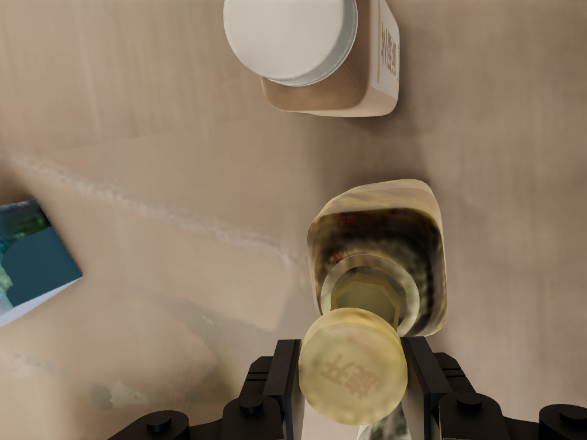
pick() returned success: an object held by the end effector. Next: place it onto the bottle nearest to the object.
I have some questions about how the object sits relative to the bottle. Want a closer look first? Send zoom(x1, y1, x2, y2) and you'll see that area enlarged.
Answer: zoom(260, 210, 450, 400)
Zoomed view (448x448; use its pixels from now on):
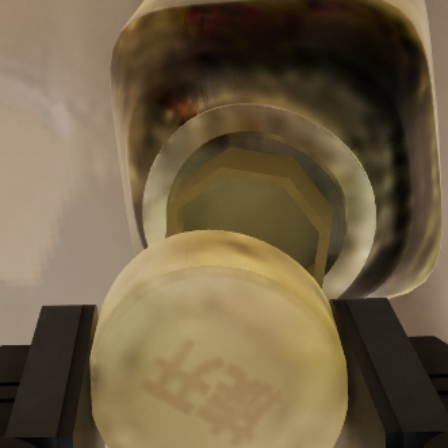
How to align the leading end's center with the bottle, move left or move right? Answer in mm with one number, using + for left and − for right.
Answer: -0.2
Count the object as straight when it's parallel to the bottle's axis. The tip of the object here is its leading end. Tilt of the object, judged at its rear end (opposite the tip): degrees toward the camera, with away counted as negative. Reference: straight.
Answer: 8°
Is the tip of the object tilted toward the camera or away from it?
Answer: away
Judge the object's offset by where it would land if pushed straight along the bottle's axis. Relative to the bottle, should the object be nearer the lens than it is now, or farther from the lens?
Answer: Nearer
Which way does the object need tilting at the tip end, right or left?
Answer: Right
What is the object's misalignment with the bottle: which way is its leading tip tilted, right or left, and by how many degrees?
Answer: Left, 8 degrees
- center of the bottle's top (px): [244, 248]
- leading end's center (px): [215, 343]
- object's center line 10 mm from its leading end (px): [220, 372]
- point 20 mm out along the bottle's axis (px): [228, 303]
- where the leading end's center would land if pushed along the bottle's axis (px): [236, 269]
